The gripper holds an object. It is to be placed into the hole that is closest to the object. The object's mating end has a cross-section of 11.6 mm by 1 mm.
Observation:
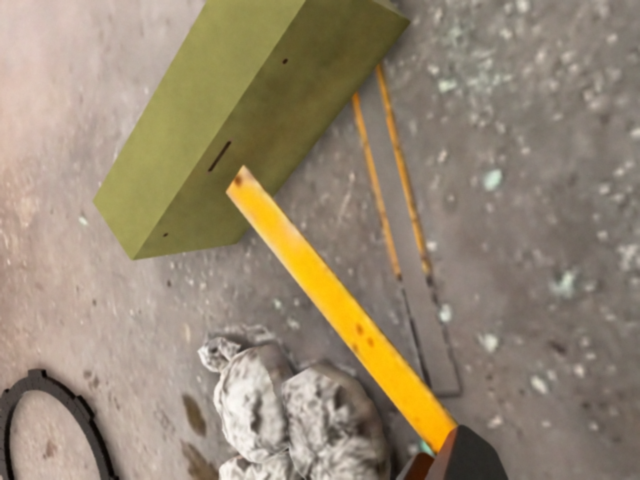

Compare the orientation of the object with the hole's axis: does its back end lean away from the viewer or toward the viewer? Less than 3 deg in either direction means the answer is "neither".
neither
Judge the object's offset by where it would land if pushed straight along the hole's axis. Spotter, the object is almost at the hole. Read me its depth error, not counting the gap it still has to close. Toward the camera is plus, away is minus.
-1.1 mm
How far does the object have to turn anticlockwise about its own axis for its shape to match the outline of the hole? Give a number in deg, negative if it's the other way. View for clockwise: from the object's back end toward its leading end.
-3
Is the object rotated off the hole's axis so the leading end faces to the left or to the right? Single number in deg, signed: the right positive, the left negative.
-2
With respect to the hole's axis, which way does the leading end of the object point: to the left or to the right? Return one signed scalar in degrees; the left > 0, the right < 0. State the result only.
2
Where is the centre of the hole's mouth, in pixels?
(219, 156)
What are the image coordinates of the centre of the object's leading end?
(234, 178)
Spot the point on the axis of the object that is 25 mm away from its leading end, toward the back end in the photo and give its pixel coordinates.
(286, 240)
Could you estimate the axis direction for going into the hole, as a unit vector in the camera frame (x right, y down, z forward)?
[-0.59, -0.74, 0.30]
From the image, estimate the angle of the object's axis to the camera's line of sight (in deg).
64
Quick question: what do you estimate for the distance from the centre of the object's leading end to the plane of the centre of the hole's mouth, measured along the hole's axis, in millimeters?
8.2
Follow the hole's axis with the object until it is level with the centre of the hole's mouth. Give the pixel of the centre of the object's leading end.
(219, 158)
